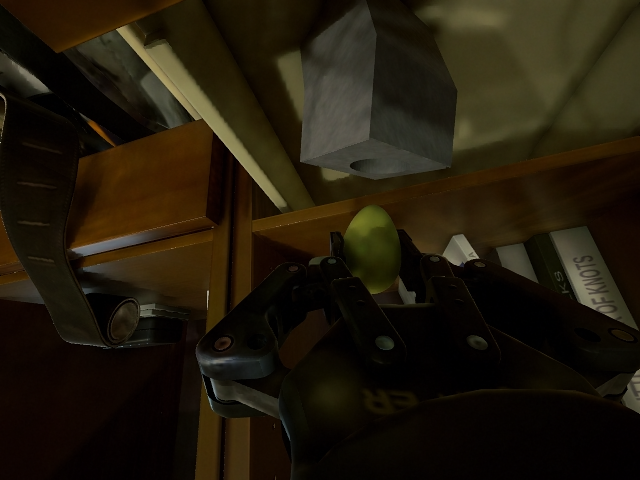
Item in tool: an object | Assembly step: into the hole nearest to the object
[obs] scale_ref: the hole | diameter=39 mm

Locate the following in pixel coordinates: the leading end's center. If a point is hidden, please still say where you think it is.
(373, 204)
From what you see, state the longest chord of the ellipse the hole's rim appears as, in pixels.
61 px
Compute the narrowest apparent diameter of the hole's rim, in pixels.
15 px
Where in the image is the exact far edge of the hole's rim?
(378, 173)
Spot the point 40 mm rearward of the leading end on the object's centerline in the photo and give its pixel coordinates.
(369, 270)
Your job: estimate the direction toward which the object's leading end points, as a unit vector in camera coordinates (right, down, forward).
[0.06, -1.00, -0.04]
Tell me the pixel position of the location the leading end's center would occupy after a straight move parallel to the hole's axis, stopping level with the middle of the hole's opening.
(376, 160)
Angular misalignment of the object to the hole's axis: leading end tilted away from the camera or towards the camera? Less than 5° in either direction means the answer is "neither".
neither
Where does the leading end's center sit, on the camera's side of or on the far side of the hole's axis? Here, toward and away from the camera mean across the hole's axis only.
Camera's side
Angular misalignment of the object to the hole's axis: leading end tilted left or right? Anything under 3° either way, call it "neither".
neither
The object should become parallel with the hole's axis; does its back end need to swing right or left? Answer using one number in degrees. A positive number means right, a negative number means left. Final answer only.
-1
